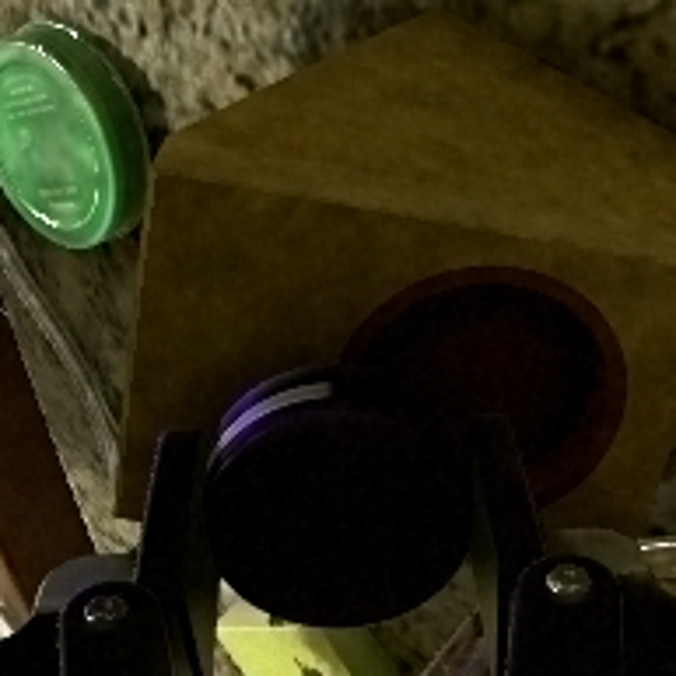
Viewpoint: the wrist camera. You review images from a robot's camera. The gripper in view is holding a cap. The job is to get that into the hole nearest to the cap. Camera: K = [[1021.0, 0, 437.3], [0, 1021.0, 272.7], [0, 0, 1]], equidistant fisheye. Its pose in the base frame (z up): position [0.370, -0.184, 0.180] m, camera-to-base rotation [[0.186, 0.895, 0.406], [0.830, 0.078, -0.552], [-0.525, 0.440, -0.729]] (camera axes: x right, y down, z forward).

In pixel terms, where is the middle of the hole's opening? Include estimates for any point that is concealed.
(480, 405)

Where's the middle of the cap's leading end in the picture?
(336, 475)

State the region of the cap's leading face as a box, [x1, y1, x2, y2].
[207, 361, 464, 573]

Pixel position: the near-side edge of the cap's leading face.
(313, 363)

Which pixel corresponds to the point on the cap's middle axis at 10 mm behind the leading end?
(338, 513)

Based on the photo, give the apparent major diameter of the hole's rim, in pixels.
264

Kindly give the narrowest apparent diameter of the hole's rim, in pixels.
224

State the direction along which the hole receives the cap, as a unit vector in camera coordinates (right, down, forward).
[-0.11, -0.39, 0.91]

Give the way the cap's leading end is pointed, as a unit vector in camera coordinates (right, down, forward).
[-0.11, -0.39, 0.91]

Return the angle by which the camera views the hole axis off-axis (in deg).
31.8

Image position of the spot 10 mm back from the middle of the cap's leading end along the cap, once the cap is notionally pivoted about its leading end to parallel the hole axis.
(338, 513)

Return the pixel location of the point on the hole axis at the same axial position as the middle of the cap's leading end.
(487, 426)

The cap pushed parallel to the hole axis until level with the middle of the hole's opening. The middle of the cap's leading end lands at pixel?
(335, 453)

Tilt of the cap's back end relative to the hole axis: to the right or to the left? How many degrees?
0.2 degrees left

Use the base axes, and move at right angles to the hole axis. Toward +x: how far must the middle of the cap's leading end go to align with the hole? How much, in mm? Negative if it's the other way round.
-2.9

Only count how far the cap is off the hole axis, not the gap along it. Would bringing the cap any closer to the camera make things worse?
No

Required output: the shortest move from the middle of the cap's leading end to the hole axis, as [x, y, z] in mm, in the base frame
[-2.9, 18.9, -15.3]

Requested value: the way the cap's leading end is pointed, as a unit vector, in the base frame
[0.00, -0.62, -0.78]

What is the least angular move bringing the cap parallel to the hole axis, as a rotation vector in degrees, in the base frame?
[0, 0, 0]
